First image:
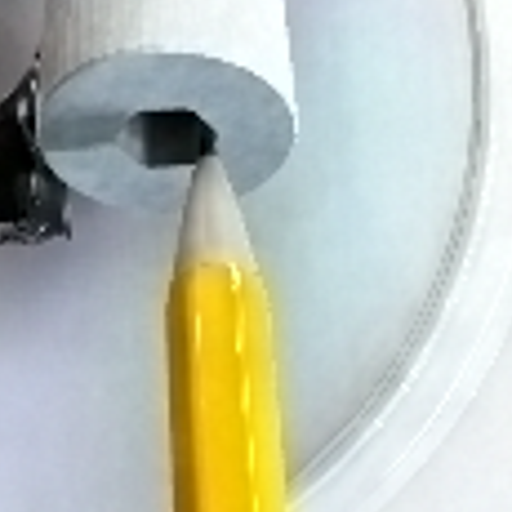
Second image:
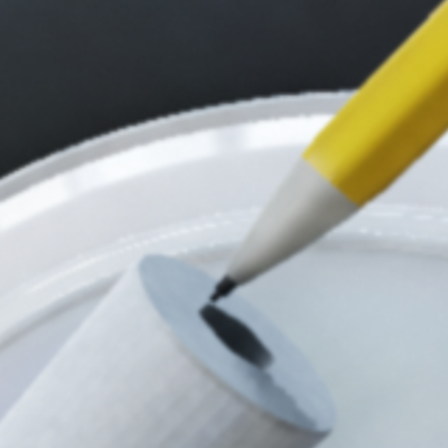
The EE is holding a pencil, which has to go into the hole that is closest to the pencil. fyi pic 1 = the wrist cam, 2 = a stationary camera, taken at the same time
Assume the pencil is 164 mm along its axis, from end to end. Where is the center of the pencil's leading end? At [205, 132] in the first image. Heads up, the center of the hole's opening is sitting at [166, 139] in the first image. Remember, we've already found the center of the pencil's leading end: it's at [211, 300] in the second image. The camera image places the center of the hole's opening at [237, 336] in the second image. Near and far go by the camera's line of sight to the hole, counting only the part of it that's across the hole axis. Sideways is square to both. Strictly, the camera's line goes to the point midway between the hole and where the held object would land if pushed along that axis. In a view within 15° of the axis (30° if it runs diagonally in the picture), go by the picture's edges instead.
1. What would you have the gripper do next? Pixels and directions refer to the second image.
Tilt the pencil's tail end 2° to the left and 5° nearer to the camera, pivoting on its leading end. Move the pencil 3.7 mm to the right. Then guide it straight in.
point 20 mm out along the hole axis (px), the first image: [171, 355]
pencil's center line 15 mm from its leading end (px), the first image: [216, 301]
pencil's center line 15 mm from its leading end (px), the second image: [346, 166]
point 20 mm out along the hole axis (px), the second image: [418, 149]
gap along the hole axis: 0.9 mm
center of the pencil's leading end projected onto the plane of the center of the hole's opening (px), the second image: [205, 307]
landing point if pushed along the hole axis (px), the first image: [205, 124]
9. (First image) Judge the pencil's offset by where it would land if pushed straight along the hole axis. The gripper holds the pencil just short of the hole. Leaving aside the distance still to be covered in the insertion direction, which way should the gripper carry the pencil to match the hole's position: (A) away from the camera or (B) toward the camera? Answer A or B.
A
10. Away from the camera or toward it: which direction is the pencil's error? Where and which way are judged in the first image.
Toward the camera.
